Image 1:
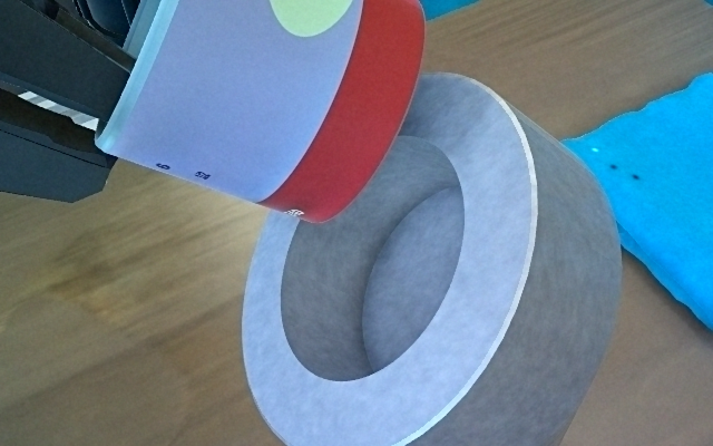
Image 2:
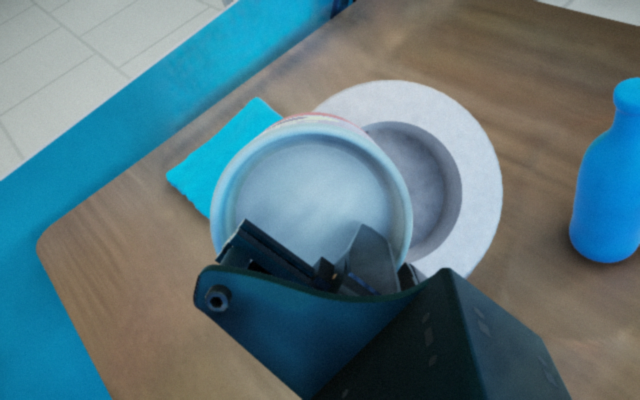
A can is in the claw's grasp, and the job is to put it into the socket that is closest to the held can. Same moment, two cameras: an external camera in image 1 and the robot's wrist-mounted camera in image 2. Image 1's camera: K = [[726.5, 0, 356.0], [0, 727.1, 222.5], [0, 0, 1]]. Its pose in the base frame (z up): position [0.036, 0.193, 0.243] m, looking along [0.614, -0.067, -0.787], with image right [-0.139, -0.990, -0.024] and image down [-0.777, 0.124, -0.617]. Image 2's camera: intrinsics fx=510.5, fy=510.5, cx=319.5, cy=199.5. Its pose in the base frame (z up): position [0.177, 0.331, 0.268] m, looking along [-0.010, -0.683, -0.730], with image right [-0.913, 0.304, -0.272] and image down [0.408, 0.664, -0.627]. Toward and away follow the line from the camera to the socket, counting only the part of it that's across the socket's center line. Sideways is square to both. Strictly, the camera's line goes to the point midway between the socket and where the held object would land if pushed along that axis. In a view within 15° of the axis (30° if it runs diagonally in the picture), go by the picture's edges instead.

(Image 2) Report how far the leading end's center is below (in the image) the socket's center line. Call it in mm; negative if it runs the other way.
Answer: -3.2
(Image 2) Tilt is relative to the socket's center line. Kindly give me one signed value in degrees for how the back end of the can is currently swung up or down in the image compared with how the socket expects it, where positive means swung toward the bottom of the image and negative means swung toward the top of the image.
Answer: +14°
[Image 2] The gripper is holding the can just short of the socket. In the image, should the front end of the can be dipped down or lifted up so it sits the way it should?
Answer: down
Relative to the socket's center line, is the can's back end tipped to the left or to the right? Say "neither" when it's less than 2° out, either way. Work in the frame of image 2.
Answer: neither
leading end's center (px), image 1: (355, 108)
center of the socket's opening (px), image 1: (362, 252)
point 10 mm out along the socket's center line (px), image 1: (333, 239)
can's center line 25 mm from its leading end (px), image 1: (268, 68)
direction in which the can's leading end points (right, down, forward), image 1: [0.85, 0.33, 0.41]
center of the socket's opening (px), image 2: (390, 193)
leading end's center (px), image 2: (314, 186)
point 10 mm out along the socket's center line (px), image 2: (394, 194)
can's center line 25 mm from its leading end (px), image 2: (312, 201)
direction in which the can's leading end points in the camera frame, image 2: [0.01, -0.26, 0.97]
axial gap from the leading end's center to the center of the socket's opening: 13.1 mm
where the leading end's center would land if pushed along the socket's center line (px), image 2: (313, 186)
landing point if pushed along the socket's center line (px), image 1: (389, 130)
